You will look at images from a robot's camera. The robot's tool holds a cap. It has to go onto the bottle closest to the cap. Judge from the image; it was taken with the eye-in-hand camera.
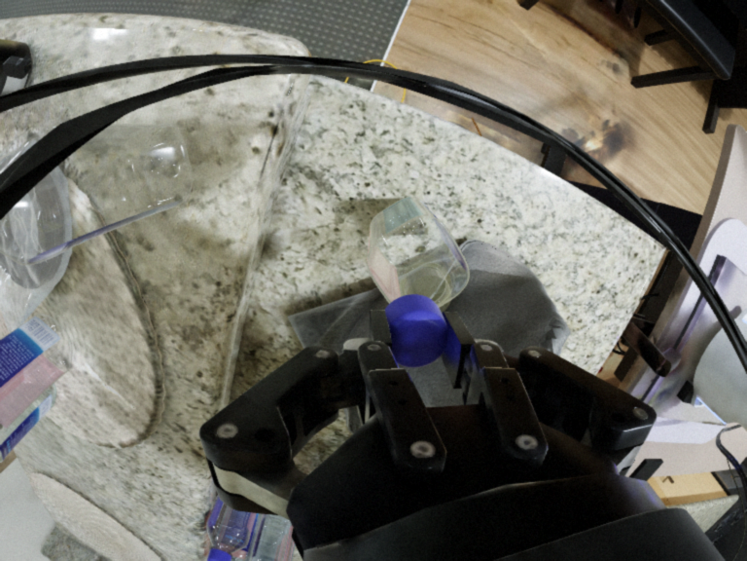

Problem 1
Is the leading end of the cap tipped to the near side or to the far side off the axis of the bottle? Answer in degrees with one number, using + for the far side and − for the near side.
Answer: -2.6
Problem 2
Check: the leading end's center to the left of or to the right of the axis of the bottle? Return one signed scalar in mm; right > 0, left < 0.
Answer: -12.4
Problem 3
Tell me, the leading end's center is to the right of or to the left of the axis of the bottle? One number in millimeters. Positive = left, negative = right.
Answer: 12.4
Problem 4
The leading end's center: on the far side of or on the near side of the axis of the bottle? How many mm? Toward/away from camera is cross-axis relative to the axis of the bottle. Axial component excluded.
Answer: Far side, 0.7 mm
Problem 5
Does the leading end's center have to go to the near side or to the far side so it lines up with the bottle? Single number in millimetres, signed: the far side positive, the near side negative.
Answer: -0.7
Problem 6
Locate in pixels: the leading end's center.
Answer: (411, 322)
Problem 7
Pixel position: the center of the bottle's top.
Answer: (429, 297)
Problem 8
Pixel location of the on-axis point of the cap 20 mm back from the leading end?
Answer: (418, 344)
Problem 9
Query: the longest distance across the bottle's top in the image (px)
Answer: 46 px
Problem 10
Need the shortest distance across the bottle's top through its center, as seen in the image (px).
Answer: 41 px
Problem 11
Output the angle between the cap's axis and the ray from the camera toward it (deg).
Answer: 30.3°
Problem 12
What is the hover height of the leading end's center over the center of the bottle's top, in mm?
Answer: 22.7 mm
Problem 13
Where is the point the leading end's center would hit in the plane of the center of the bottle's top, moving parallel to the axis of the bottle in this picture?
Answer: (407, 303)
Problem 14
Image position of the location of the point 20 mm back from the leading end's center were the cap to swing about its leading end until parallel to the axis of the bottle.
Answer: (414, 343)
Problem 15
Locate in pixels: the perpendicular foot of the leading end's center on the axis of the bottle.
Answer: (435, 315)
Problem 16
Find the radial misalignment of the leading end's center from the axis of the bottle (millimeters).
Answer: 12.5 mm
